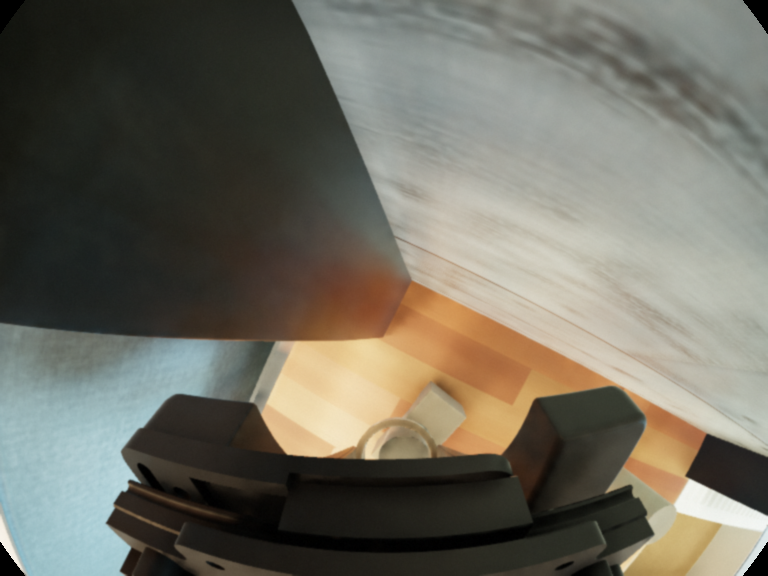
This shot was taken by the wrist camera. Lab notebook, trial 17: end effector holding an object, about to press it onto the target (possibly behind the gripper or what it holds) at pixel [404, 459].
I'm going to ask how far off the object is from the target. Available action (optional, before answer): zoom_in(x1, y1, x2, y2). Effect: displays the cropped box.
zoom_in(340, 390, 460, 510)
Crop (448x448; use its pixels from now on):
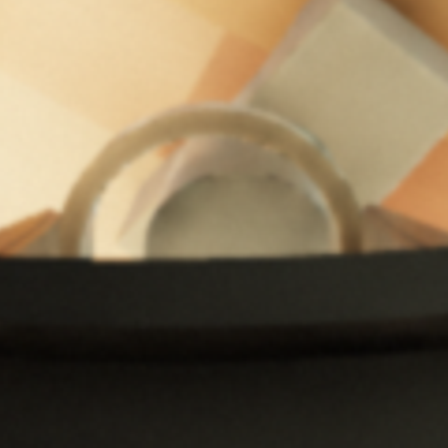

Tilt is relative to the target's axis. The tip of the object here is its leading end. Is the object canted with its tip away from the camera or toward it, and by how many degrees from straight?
Tip away from the camera, 15°

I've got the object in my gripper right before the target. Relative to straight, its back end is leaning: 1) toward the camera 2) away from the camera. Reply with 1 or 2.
1

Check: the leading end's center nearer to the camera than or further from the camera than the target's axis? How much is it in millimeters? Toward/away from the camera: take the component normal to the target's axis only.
4.9 mm nearer

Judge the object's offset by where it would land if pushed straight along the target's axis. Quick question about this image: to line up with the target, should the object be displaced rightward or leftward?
It should be displaced rightward.

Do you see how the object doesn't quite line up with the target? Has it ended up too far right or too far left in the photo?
It's ended up too far left.
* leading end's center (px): (211, 239)
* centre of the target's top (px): (240, 260)
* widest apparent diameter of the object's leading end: 287 px
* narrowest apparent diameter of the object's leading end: 268 px
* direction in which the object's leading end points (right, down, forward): [0.04, 0.34, 0.94]
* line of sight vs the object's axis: 10 deg
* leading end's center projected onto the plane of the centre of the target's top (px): (215, 224)
